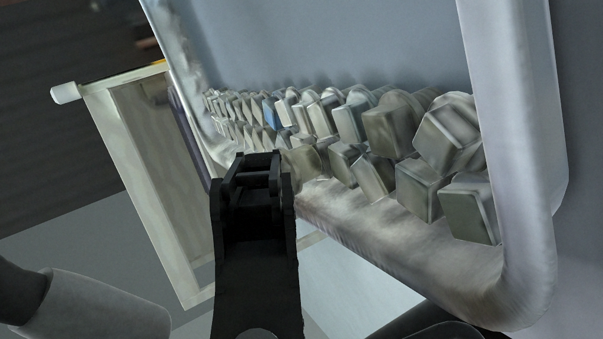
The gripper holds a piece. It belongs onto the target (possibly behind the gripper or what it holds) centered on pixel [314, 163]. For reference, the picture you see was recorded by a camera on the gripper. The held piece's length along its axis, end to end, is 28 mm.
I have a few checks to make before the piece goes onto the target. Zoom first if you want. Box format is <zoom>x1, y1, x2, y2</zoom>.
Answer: <zoom>260, 100, 360, 200</zoom>
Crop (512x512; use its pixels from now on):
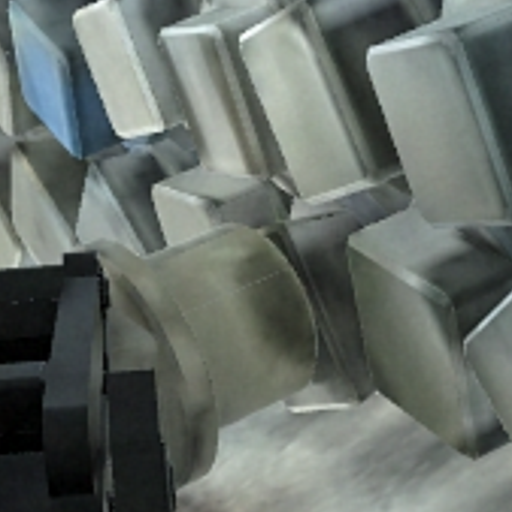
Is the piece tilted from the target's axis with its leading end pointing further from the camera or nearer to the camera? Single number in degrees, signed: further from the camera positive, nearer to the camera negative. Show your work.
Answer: Leading end at (267, 305)
10 mm back along its center line: (189, 340)
If it were straight, that would be at (184, 341)
The difference has a component of 4.0 px nearer to the camera
At about 2.97 px/mm, that's 4.0 / 2.97 = 1.3 mm
Its rear end leans asin(1.3 / 10) = 7° that way, so its leading end points further from the camera
So: +7
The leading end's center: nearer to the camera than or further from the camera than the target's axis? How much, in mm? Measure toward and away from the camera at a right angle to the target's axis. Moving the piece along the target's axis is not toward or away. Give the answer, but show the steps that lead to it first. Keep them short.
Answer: Leading end at (267, 305), target at (281, 323)
Gap along the axis ≈ 1.9 mm
Pushed straight on, it lands at (282, 298)
Its miss has a component of 11.4 px nearer to the camera
Scale that way ≈ 3.32 px/mm
Offset = 11.4 / 3.32 = 3.4 mm
So: 3.4 mm nearer
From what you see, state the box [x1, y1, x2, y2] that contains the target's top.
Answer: [212, 222, 356, 416]
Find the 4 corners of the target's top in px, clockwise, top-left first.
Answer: (212, 244), (278, 222), (356, 410), (283, 416)
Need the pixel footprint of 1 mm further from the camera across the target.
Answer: 3.3
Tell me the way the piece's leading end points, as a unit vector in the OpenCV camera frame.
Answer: [0.82, -0.37, 0.44]
